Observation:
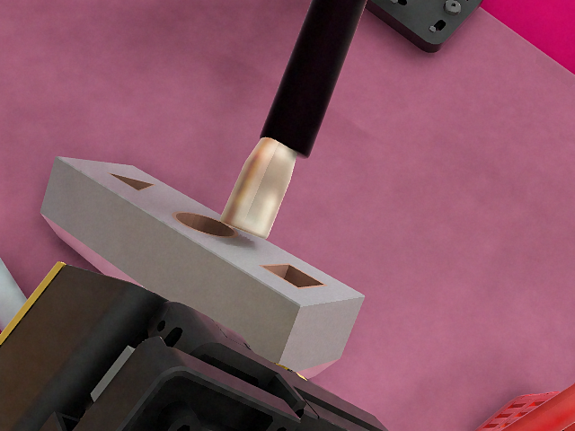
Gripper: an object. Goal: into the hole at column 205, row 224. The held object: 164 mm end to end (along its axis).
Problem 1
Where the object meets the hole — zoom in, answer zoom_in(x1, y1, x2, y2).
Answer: zoom_in(120, 100, 380, 360)
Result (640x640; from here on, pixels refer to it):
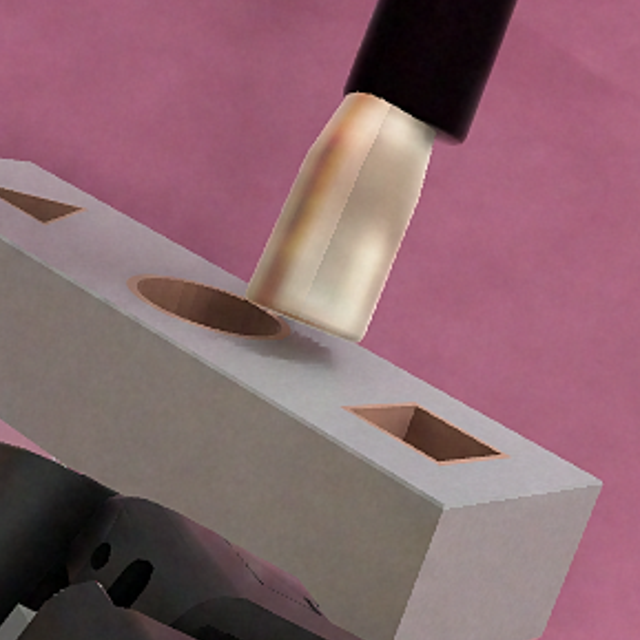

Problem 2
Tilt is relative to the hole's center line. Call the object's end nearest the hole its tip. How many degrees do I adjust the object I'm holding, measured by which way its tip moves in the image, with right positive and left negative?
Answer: 2.2°

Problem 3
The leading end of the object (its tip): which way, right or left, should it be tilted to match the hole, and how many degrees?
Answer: Right, 2.2°

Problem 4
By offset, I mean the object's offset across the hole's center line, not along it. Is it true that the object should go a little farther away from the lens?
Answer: Yes

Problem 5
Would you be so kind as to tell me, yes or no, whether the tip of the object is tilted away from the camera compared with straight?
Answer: No

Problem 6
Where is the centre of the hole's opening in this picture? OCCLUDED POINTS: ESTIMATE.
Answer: [210, 306]

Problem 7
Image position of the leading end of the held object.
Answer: [301, 324]

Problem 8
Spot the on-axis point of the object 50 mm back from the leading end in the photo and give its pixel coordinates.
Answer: [398, 72]

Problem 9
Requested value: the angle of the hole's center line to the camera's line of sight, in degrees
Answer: 75.3°

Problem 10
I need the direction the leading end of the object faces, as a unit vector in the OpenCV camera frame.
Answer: [-0.36, 0.93, -0.05]

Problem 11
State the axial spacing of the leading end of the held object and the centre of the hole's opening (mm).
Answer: 4.9 mm

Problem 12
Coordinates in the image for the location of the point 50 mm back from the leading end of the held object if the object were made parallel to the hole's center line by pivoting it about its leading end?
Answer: [391, 66]

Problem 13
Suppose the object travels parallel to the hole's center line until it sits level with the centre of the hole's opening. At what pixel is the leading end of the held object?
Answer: [292, 348]
